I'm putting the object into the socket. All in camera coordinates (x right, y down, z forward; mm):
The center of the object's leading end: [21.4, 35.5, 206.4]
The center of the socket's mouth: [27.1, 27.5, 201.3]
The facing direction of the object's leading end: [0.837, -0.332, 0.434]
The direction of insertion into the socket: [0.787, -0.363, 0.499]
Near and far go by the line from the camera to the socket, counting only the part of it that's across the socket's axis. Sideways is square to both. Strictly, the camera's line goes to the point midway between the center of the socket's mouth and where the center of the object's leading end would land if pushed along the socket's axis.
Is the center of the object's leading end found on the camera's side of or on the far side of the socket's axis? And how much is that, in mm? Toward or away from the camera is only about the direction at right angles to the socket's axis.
9.5 mm to the far side
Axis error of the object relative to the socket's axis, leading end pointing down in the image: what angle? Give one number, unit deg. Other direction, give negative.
4
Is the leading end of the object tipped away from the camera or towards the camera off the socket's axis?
towards
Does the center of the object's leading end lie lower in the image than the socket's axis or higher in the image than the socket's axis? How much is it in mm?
2.9 mm lower
